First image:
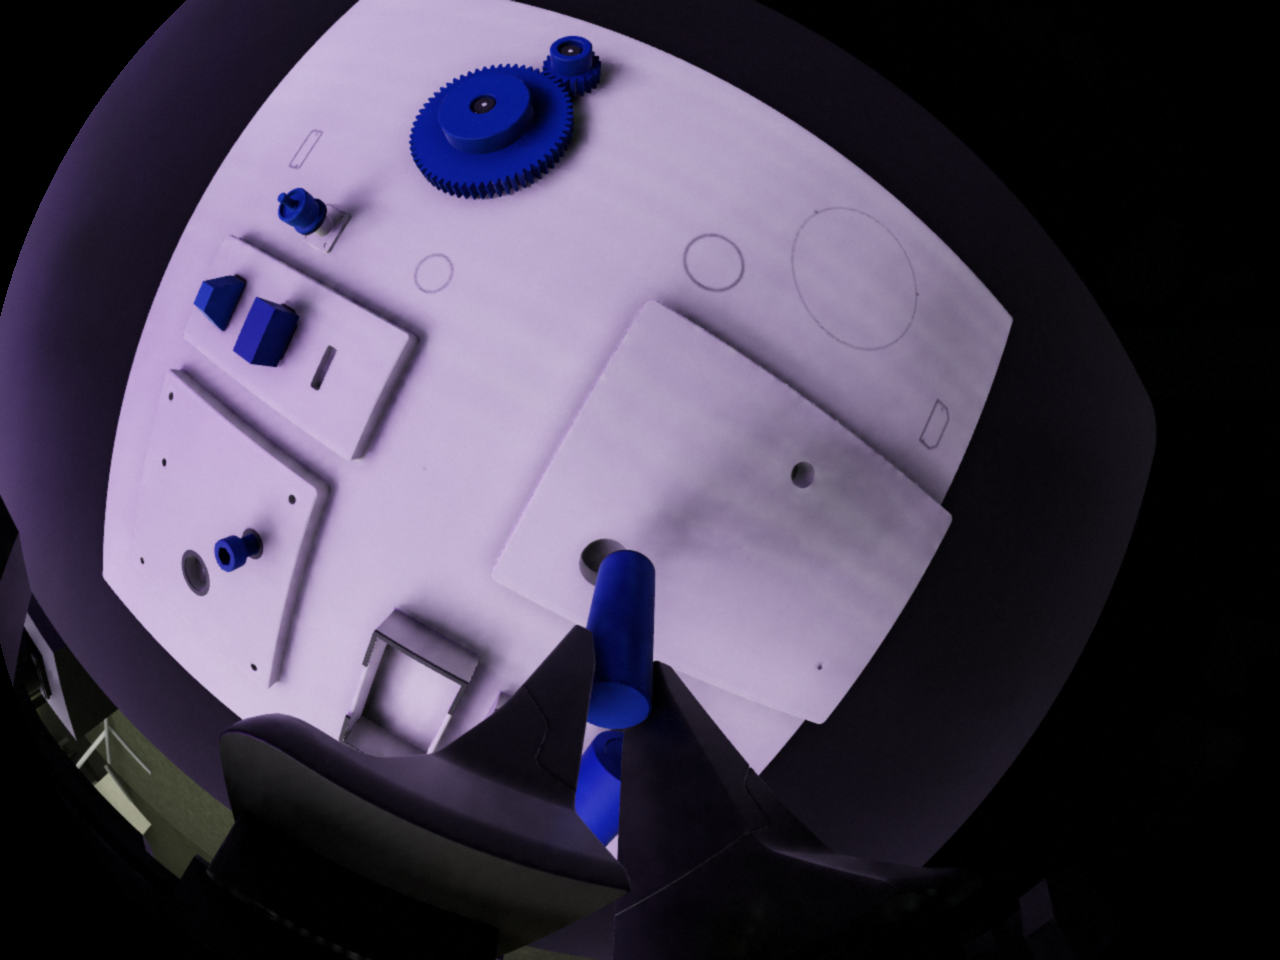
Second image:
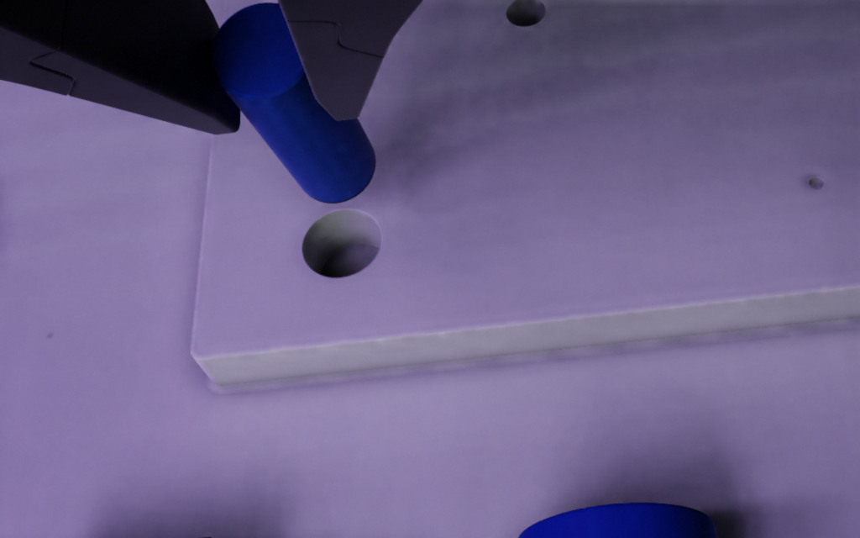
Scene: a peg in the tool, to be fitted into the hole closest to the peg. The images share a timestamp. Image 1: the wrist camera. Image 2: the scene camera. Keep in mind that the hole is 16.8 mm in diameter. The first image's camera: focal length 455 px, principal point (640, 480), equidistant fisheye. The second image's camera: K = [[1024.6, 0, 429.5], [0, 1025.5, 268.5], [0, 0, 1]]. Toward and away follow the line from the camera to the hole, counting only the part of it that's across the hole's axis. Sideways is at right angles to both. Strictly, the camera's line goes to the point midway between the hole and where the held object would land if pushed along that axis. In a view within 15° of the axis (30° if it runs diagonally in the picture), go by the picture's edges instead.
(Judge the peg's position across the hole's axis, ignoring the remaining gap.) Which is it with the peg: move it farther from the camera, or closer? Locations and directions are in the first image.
Move it farther from the camera, 2.5 mm.
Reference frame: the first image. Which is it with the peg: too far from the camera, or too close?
Too close to the camera, 2.5 mm.
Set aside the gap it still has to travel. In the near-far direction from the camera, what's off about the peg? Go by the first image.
It's too near the camera.
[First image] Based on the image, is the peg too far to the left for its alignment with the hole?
No
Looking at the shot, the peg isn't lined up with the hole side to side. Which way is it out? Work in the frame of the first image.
Right
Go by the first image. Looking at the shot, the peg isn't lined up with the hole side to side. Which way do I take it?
Left
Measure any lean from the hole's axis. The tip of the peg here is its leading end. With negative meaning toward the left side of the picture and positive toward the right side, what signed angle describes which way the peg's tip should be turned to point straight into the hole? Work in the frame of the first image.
-10°
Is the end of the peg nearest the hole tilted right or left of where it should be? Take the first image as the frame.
right
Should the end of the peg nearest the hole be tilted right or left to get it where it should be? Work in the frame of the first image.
left
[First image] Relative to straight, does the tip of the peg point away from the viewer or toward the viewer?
toward
